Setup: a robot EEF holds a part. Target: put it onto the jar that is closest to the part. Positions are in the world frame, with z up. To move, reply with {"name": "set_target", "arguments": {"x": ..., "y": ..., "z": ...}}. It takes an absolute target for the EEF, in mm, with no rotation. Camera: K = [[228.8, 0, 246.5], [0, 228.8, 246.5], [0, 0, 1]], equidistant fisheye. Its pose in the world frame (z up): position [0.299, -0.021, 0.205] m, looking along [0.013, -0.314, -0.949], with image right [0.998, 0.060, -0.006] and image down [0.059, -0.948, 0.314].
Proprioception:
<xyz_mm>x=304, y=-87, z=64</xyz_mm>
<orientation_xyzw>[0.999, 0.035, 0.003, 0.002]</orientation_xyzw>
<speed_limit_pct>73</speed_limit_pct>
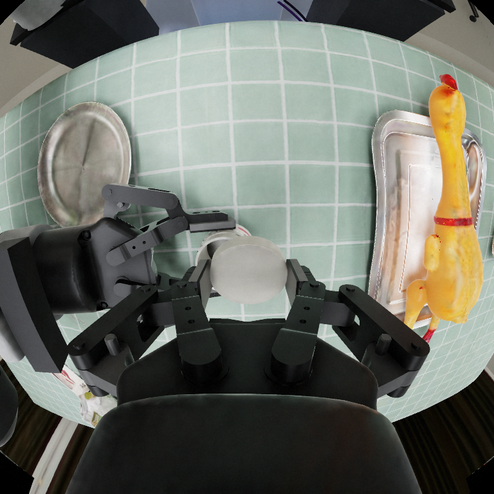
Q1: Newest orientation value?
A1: [0.999, 0.035, 0.003, 0.002]
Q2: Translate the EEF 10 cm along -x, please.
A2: {"name": "set_target", "arguments": {"x": 204, "y": -87, "z": 64}}
